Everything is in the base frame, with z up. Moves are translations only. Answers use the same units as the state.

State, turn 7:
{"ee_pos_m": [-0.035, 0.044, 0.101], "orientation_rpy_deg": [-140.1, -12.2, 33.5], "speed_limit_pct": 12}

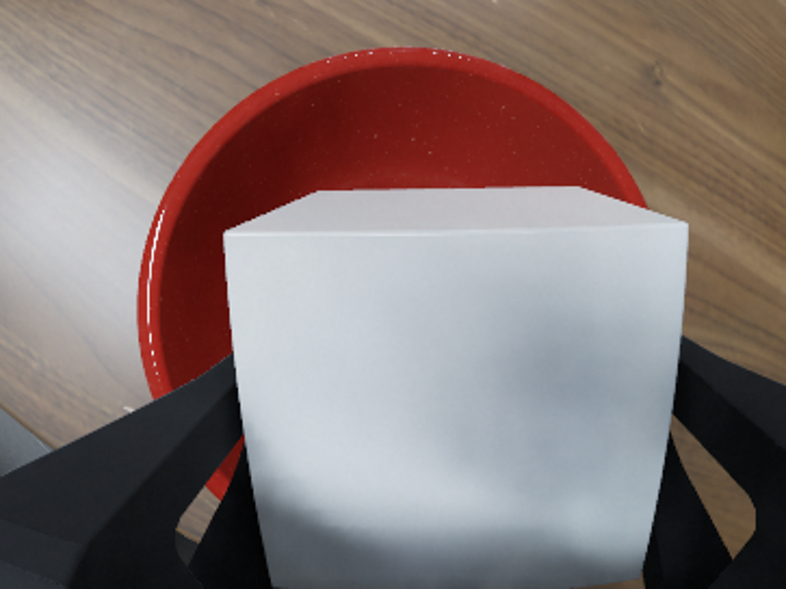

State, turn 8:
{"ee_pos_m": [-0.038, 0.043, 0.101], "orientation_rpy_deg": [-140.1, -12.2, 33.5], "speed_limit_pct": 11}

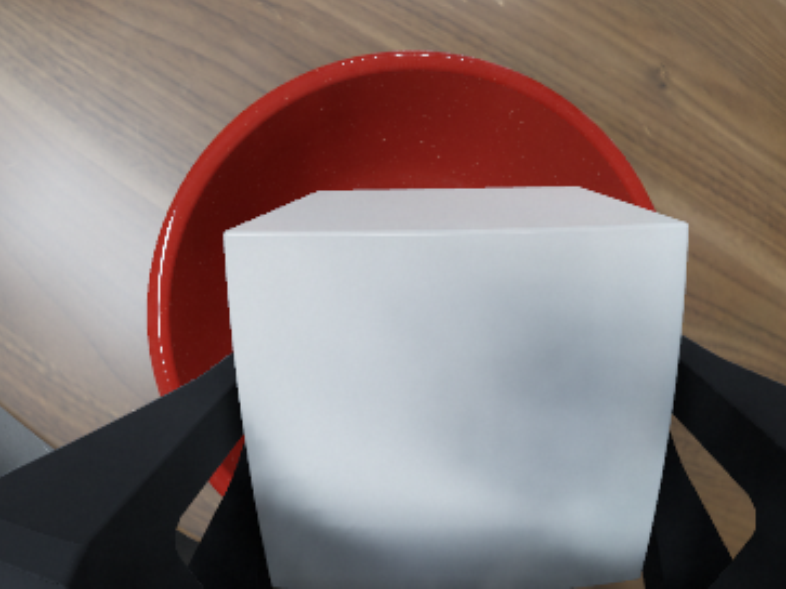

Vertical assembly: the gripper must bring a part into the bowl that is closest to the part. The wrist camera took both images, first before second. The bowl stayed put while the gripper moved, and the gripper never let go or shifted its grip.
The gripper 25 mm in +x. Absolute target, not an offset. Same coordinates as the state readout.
[-0.013, 0.043, 0.101]
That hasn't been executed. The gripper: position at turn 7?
[-0.035, 0.044, 0.101]
